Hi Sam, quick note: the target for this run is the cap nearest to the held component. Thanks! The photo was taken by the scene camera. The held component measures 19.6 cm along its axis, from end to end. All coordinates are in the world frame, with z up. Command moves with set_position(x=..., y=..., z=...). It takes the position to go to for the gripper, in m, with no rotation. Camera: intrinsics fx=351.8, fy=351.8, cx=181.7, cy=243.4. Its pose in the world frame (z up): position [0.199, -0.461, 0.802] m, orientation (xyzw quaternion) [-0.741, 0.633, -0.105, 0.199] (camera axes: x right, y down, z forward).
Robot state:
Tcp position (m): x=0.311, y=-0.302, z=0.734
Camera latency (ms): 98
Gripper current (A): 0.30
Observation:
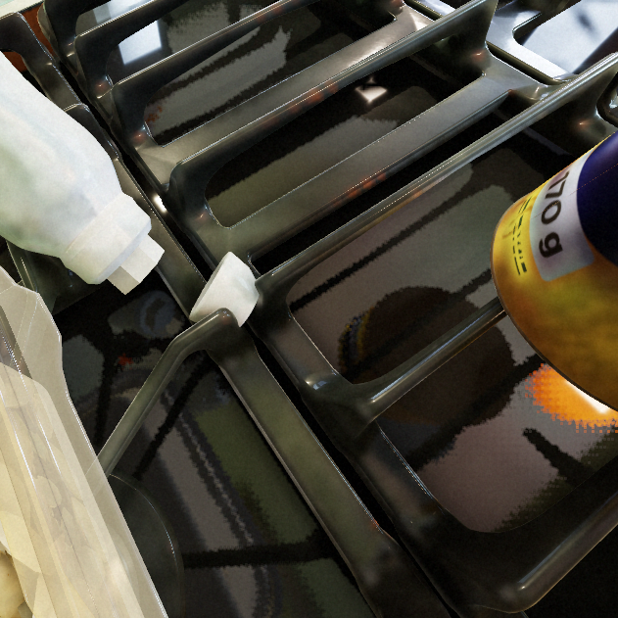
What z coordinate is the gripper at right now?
0.734 m
